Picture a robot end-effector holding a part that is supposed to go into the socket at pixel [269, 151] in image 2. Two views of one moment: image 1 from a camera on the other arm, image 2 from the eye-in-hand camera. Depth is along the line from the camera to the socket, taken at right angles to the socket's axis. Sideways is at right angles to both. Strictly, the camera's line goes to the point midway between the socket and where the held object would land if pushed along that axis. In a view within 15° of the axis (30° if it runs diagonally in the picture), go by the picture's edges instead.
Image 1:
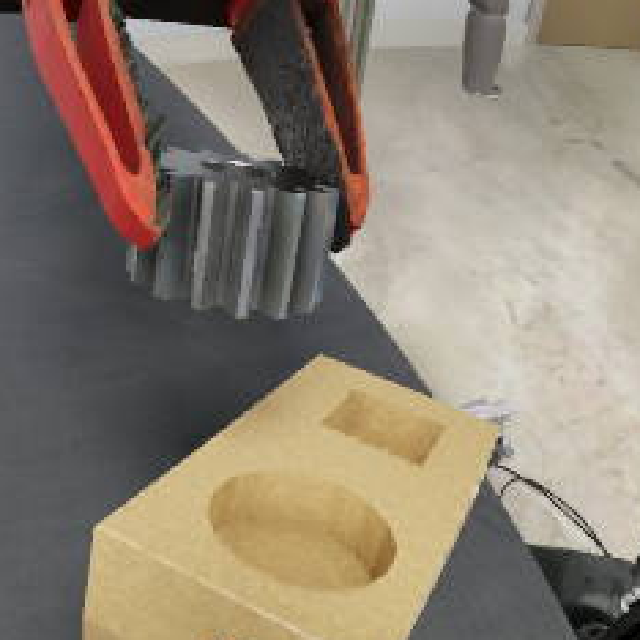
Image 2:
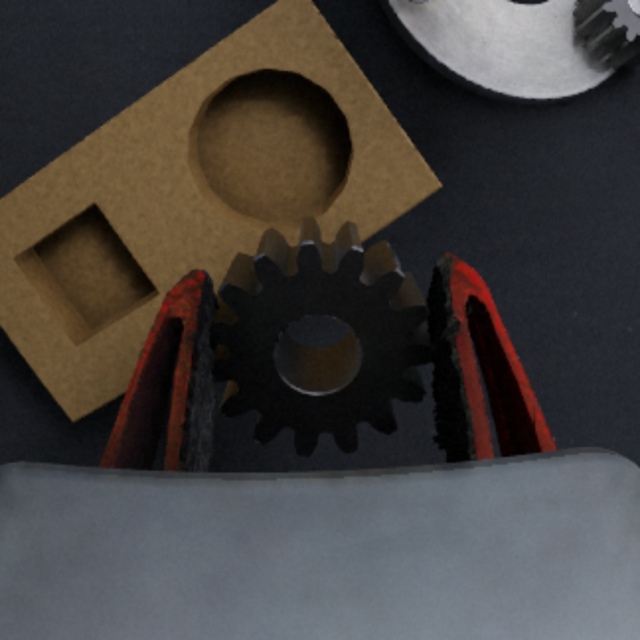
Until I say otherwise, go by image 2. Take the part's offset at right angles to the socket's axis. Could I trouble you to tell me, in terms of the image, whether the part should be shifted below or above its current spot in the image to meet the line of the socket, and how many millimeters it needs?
Above, 30.0 mm

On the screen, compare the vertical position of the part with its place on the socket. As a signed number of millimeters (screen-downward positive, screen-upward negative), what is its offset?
+30.0 mm

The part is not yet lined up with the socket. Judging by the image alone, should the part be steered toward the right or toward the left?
Toward the left

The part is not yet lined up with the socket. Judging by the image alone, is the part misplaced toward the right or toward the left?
Toward the right

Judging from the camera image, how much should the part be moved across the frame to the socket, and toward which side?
13.1 mm toward the left
